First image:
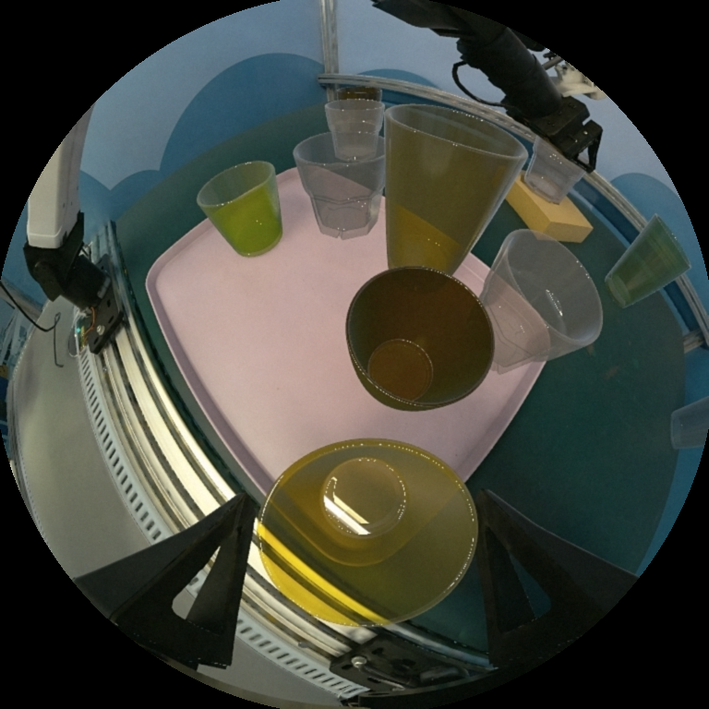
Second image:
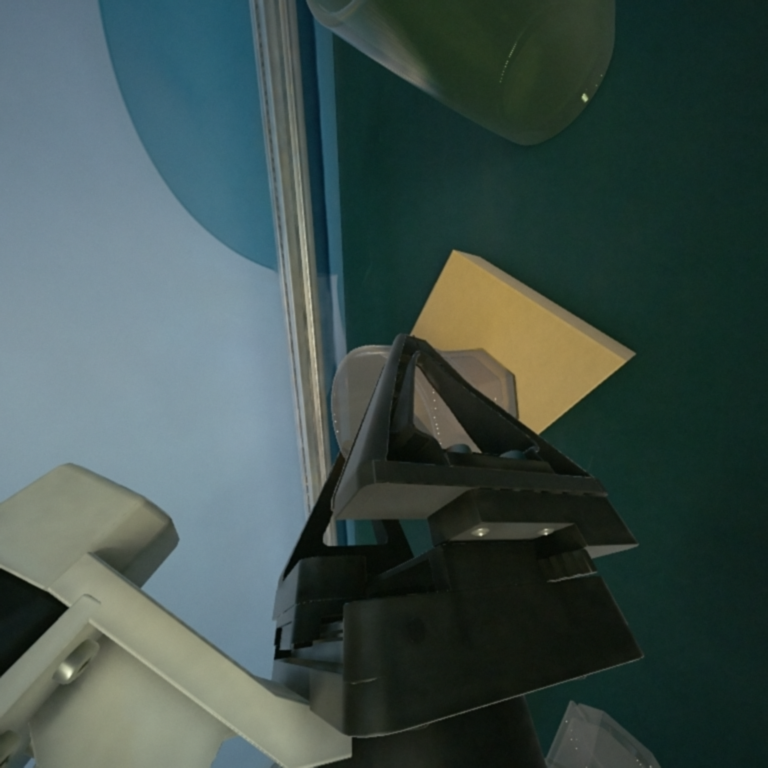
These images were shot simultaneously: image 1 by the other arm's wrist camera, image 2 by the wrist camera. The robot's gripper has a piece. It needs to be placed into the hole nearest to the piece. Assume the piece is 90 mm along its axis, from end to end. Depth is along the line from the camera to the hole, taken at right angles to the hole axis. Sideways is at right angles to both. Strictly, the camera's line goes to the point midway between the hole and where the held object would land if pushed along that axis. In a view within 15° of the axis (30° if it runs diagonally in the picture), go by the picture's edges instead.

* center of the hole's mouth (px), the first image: (540, 189)
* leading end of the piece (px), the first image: (542, 189)
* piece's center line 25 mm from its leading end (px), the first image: (549, 176)
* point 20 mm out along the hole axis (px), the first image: (545, 179)
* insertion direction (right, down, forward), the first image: [0.01, 0.34, 0.94]
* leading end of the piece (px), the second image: (470, 394)
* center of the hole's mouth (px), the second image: (468, 396)
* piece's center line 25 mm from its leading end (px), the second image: (450, 402)
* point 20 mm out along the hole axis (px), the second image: (453, 402)
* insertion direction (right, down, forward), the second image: [0.75, -0.18, 0.64]
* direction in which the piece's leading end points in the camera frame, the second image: [0.76, -0.17, 0.63]
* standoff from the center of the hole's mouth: 3 mm
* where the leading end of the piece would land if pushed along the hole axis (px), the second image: (472, 393)
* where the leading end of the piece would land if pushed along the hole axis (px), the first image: (541, 190)
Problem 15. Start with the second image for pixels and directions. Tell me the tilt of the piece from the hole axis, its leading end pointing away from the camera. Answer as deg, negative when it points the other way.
-1
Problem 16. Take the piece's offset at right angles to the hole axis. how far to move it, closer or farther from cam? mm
farther, 4 mm
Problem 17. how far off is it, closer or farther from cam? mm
closer, 4 mm
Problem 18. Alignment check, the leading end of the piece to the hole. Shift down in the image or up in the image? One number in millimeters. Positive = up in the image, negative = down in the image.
-1
